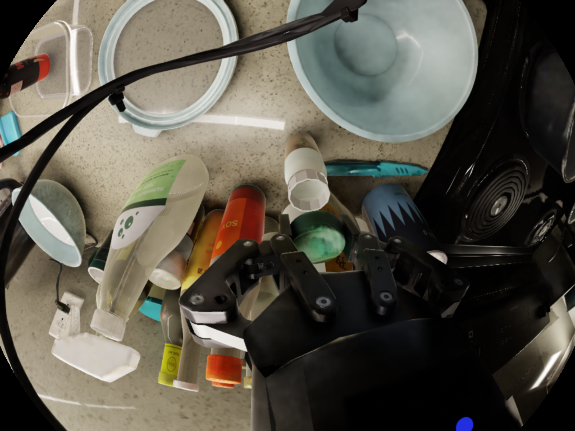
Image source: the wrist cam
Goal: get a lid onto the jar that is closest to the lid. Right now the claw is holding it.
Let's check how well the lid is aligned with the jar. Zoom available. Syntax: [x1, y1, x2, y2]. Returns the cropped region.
[260, 160, 360, 260]
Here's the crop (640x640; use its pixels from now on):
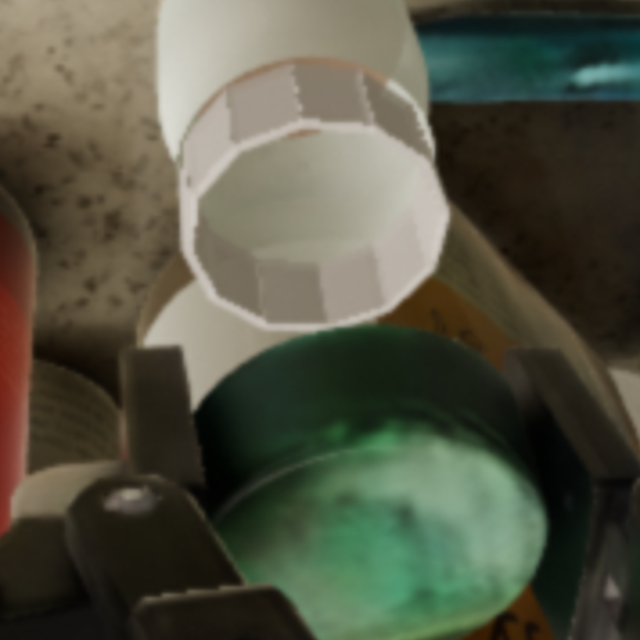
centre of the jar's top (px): [316, 232]
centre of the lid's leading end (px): [350, 452]
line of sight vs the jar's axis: 38°
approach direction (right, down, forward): [-0.03, -0.67, 0.74]
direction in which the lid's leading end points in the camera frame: [-0.04, -0.68, 0.73]
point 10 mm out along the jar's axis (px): [324, 279]
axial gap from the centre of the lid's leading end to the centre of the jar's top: 34.2 mm
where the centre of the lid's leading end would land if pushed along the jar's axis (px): [321, 272]
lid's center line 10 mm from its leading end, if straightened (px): [360, 516]

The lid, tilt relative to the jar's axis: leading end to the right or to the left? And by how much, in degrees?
1° left

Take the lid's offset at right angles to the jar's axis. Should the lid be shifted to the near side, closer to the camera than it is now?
Yes
